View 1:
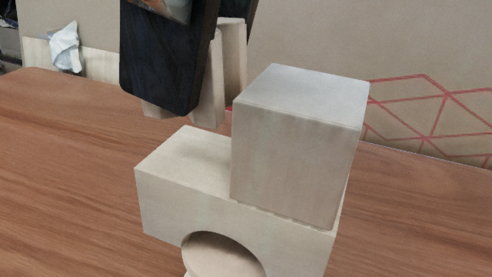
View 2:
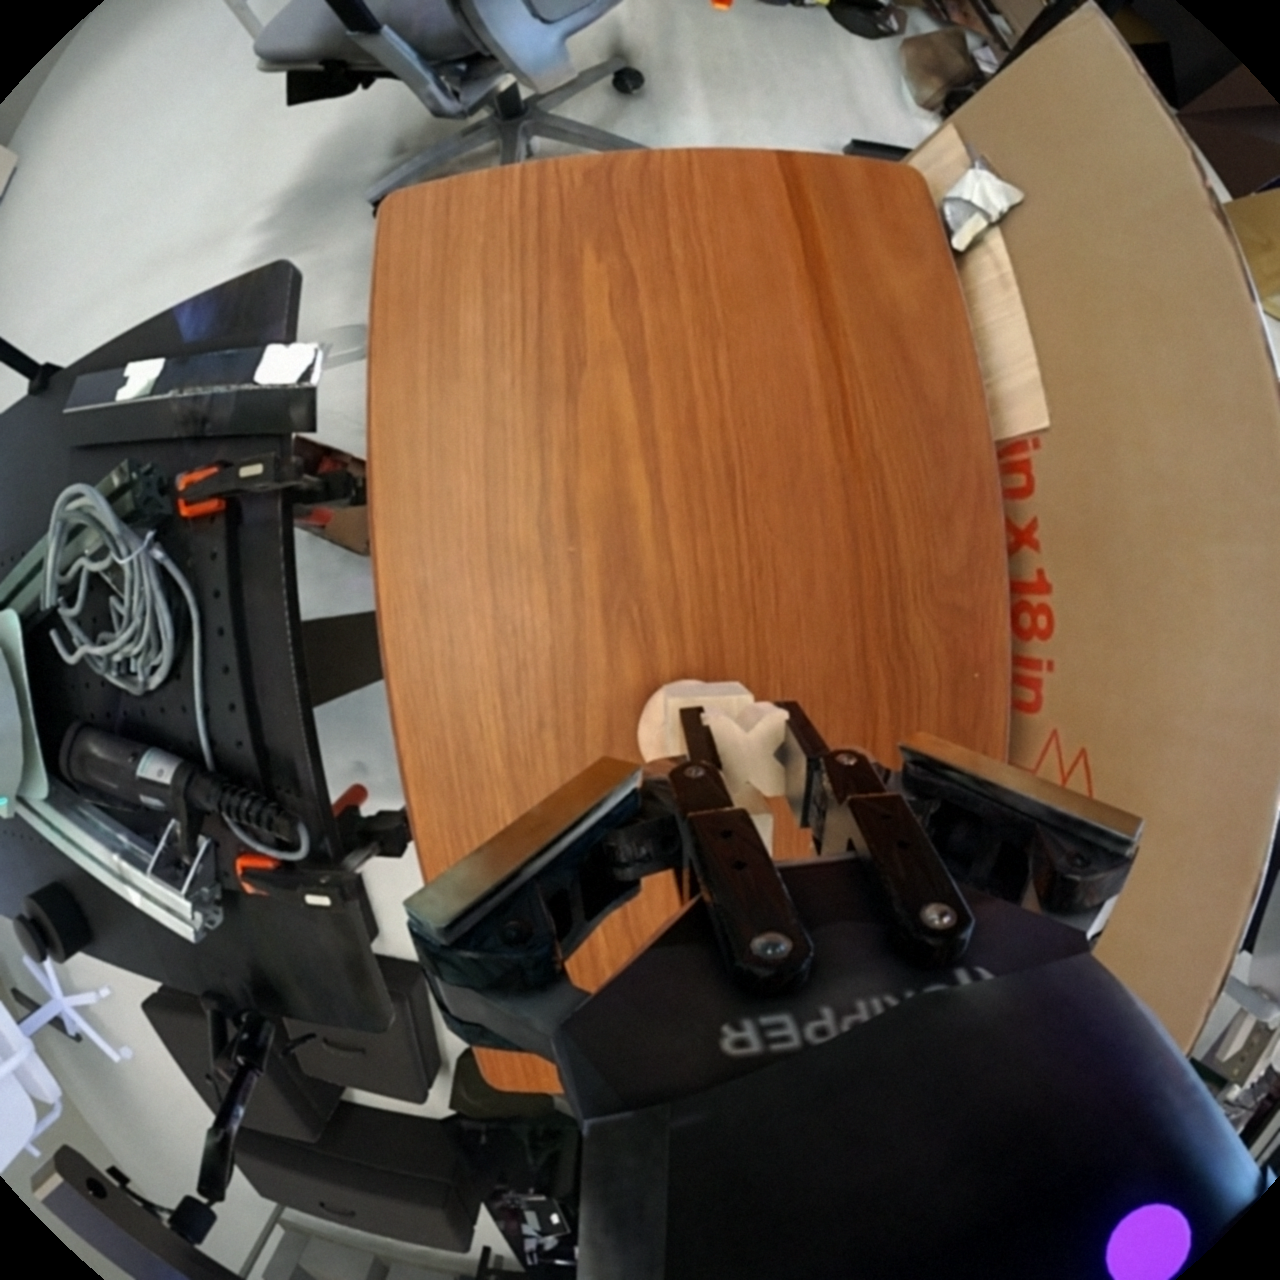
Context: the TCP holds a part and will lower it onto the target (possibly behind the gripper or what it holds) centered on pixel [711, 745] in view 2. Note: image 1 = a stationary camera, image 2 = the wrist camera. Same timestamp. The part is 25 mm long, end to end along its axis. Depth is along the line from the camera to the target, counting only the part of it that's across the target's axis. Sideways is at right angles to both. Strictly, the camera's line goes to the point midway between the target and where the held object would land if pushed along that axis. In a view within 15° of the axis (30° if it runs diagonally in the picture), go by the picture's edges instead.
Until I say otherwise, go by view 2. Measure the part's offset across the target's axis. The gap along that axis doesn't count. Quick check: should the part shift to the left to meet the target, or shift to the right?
It should shift to the left.
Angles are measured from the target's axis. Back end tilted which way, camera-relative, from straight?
Toward the camera.
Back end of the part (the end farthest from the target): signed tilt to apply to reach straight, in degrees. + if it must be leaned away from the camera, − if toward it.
4.4°
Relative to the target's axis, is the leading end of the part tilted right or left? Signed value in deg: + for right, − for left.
-2.9
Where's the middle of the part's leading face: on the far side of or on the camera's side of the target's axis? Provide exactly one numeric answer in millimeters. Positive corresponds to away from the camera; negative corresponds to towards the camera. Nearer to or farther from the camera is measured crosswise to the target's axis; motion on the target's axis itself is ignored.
-3
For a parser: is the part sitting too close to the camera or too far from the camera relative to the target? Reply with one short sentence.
It is too close to the camera.
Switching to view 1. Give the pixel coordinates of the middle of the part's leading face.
(198, 106)
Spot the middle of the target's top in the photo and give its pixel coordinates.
(206, 157)
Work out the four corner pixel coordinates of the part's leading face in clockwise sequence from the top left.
(143, 116), (185, 88), (248, 97), (216, 130)
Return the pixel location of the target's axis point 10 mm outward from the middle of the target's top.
(206, 130)
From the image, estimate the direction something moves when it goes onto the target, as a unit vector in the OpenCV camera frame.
[-0.07, 0.83, 0.55]
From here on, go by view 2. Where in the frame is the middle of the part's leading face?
(732, 741)
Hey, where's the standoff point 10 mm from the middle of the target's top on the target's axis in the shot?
(715, 754)
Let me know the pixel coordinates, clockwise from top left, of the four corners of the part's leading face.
(693, 706), (768, 701), (770, 775), (696, 781)
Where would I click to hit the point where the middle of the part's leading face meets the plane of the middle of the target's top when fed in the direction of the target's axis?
(726, 730)
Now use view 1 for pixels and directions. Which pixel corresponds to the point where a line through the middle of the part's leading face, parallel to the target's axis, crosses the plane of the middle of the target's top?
(199, 144)
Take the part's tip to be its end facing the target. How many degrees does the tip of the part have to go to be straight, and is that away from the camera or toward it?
3.2°, away from the camera
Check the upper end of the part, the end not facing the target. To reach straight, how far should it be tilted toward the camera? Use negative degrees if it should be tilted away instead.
3.2°
